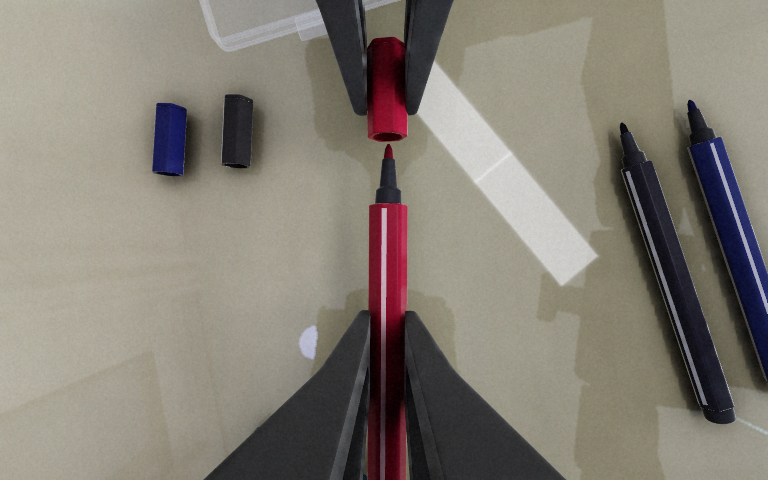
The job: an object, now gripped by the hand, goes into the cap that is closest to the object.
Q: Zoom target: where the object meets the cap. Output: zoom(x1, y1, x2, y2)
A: zoom(290, 90, 450, 250)
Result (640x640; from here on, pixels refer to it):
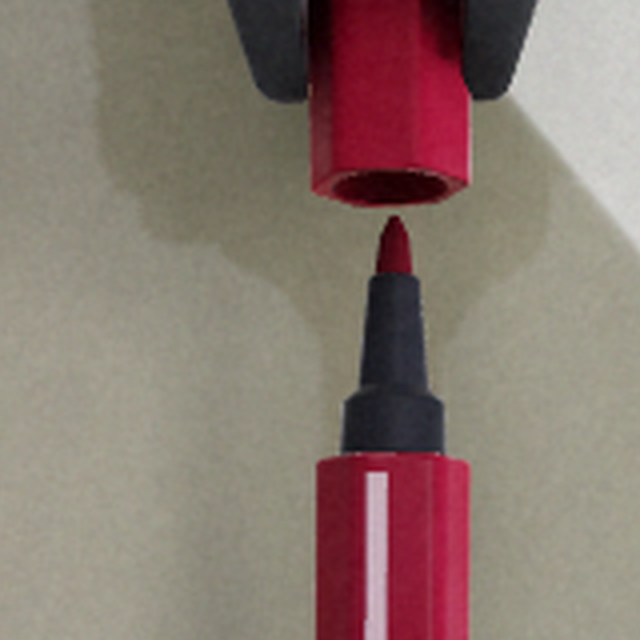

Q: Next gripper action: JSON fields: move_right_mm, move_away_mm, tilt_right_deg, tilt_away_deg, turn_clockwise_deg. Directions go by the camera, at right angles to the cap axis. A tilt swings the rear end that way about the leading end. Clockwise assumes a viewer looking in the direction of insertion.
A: {"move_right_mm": -0.3, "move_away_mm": 0.4, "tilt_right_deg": 1, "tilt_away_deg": 1, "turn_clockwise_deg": 0}
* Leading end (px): [394, 214]
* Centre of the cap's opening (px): [390, 188]
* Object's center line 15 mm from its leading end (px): [393, 424]
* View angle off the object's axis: 75 degrees
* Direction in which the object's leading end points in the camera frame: [0.01, -1.00, 0.01]
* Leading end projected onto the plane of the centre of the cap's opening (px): [394, 187]
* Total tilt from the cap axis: 1 degree
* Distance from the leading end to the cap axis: 0 mm
